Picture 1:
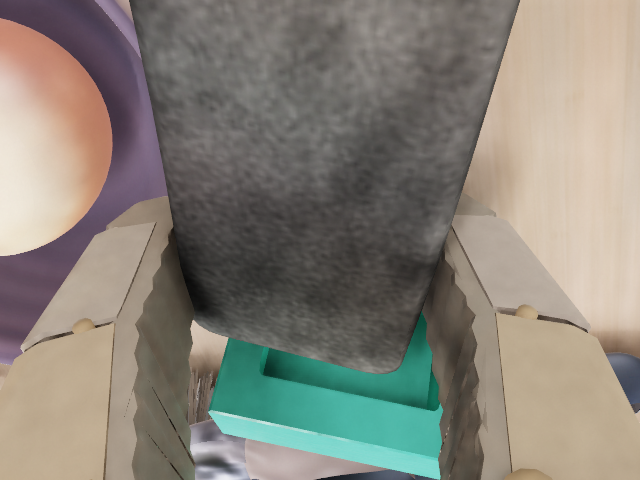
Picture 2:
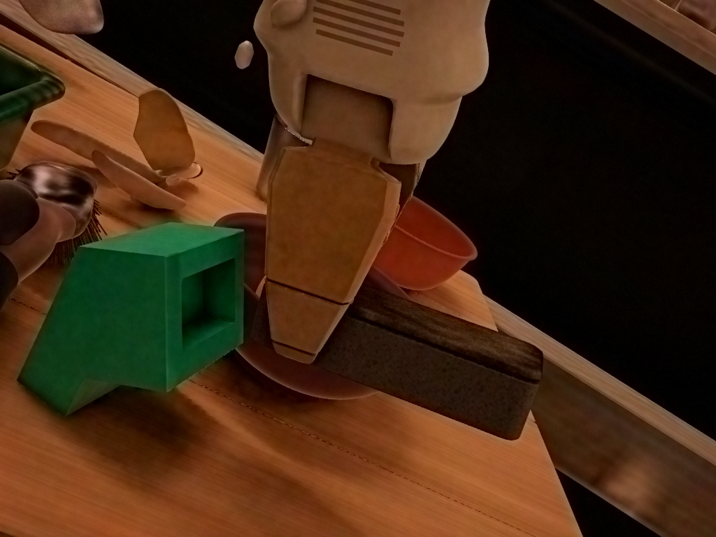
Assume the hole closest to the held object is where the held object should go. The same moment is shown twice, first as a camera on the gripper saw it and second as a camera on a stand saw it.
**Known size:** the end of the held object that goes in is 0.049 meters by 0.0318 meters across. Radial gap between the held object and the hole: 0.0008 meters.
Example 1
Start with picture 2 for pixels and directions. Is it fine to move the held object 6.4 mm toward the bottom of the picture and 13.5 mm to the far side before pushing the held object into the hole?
Not yet. That move goes the wrong way. Tilt the held object's rear end 13° toward the top of the picture and 7° to the near side, pivoting on its leading end. Twist it 4° counterclockwise, as seen from its rear end. Shift the held object 6.4 mm toward the bottom of the picture and 13.5 mm to the near side. Then push it straight in.
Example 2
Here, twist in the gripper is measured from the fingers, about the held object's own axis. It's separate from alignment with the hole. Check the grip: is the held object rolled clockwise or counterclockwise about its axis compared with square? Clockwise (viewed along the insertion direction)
Clockwise
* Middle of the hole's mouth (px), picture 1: [357, 334]
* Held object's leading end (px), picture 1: [308, 302]
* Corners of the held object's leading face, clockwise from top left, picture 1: [246, 236], [404, 273], [383, 380], [202, 334]
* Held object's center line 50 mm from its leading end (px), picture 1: [320, 143]
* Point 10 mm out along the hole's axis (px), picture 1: [362, 324]
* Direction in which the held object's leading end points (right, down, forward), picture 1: [-0.05, 0.65, 0.76]
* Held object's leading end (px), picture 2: [272, 296]
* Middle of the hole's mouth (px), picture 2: [210, 302]
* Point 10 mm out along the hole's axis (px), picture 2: [229, 305]
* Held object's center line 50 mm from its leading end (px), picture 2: [370, 333]
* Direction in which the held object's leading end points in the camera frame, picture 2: [-0.93, -0.33, 0.18]
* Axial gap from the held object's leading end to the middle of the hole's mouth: 24.7 mm
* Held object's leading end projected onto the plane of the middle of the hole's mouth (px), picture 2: [225, 290]
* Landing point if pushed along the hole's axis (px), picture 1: [305, 331]
